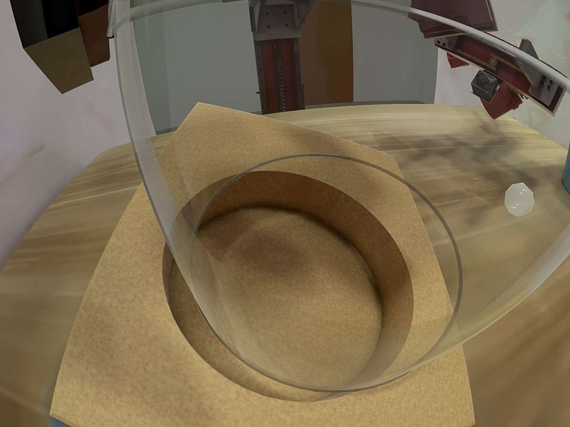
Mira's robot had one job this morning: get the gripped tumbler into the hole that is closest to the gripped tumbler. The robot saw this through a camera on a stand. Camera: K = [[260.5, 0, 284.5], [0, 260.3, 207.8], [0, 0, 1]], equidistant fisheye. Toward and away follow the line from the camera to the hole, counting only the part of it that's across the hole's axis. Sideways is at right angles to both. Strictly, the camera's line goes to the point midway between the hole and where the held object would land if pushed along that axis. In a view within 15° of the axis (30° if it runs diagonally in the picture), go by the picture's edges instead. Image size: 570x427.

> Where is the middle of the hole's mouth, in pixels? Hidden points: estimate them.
(304, 259)
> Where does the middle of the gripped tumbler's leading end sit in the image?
(335, 240)
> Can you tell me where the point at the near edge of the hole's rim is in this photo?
(217, 372)
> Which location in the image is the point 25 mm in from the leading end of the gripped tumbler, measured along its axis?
(356, 161)
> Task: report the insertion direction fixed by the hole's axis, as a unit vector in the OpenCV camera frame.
[-0.28, 0.67, 0.69]
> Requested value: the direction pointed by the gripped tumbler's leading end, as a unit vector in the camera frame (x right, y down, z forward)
[-0.03, 0.68, 0.73]
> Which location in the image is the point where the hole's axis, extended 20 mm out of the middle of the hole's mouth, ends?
(333, 212)
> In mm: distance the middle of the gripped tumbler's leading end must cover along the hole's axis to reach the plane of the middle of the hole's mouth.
10 mm
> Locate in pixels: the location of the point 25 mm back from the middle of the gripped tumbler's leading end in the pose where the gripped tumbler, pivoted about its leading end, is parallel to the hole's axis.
(385, 164)
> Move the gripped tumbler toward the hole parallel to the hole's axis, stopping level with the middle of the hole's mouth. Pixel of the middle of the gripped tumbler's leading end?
(320, 261)
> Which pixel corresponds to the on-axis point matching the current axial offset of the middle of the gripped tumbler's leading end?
(317, 238)
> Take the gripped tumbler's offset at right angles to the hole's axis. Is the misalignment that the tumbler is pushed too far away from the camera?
Yes
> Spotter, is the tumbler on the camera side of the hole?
No
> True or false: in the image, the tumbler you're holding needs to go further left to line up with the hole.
True
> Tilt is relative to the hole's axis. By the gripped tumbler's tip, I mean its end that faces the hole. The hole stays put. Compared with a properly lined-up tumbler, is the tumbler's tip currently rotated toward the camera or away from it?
The tip is rotated 9° away from the camera.
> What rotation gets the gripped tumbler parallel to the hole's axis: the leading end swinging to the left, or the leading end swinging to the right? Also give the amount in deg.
12 degrees left
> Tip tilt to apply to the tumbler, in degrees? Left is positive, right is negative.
+12°
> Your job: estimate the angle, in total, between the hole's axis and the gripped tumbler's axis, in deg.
14
